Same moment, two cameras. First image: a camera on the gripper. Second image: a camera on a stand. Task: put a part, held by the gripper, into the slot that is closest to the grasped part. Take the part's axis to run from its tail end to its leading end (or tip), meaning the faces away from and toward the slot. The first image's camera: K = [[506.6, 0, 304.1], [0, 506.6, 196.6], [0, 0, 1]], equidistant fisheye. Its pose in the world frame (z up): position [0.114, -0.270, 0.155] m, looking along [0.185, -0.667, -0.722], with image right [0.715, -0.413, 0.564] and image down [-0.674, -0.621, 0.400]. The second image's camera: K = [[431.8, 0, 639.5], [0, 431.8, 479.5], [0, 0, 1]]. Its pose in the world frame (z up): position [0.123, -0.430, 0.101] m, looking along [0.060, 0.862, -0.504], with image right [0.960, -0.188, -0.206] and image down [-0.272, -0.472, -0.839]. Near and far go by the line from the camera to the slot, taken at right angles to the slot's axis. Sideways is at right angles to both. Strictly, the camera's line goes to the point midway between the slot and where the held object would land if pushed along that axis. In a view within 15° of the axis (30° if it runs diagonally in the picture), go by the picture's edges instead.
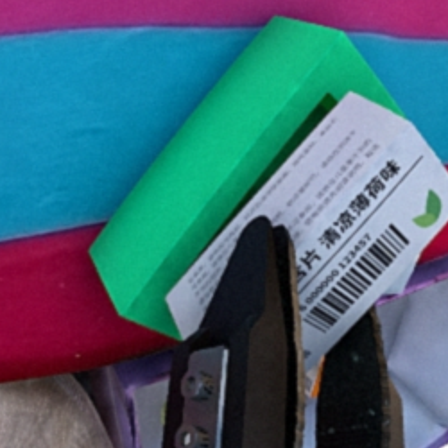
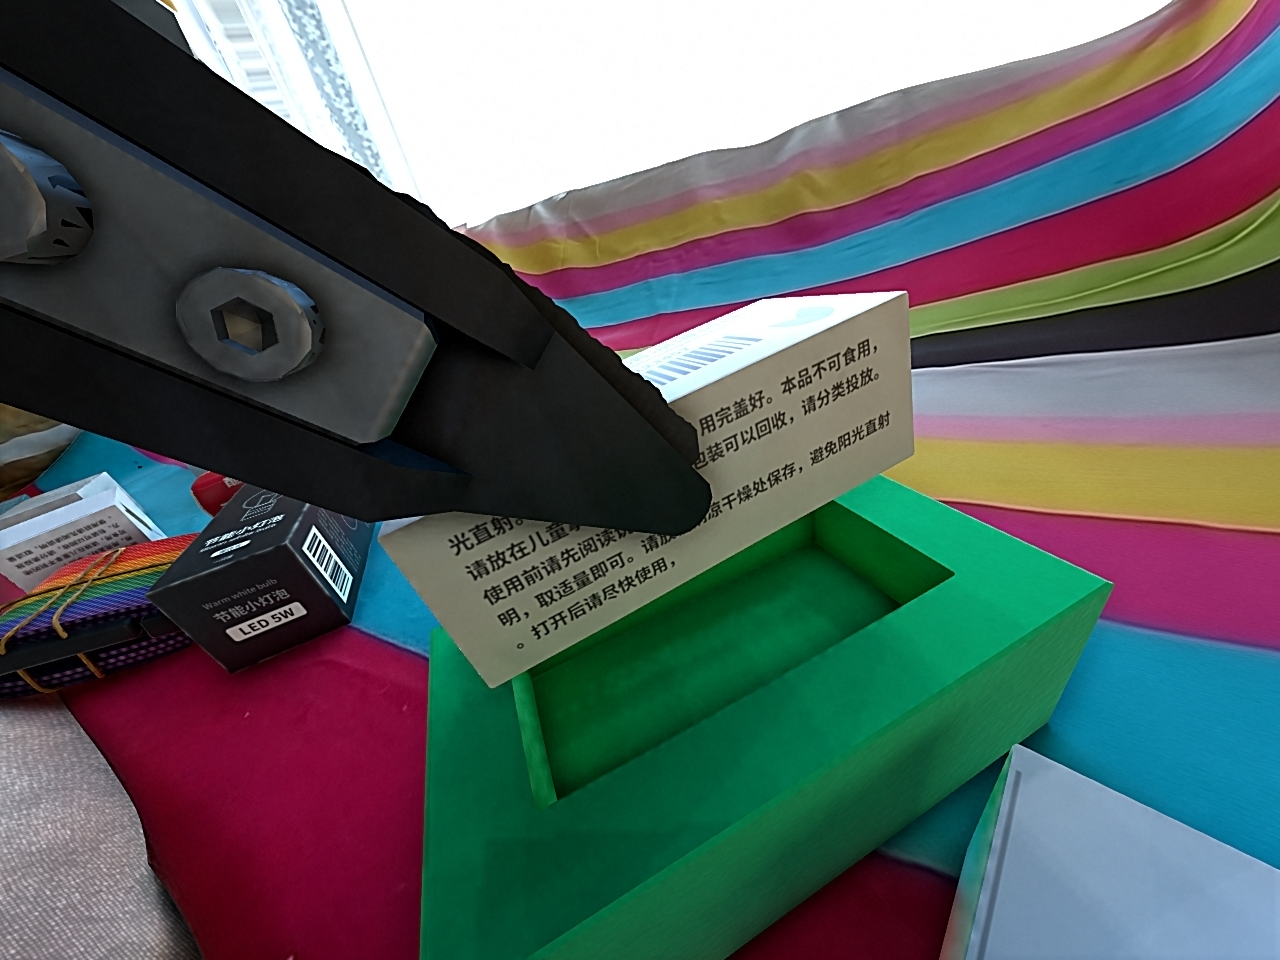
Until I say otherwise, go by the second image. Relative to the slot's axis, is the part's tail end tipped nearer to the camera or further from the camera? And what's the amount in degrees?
further, 3°
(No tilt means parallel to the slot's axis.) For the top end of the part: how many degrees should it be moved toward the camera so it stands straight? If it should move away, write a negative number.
+3°
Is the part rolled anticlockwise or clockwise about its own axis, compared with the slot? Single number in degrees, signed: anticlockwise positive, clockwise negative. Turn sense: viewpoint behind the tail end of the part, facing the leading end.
-1
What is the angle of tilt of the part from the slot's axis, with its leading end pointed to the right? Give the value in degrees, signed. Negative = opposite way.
7
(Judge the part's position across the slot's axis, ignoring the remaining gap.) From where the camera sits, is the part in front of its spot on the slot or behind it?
behind
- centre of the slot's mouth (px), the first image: (283, 216)
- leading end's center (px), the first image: (292, 226)
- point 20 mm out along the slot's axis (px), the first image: (321, 247)
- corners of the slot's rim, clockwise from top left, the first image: (328, 90), (380, 152), (245, 325), (171, 290)
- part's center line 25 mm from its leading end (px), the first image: (338, 275)
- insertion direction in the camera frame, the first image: [-0.56, -0.40, 0.72]
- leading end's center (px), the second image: (678, 516)
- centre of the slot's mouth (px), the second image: (714, 603)
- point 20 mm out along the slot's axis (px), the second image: (699, 515)
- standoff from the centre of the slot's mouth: 14.6 mm
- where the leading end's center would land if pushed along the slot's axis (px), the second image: (690, 575)
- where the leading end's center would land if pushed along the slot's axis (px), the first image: (265, 204)
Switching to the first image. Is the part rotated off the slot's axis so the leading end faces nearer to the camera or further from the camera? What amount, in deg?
further, 5°
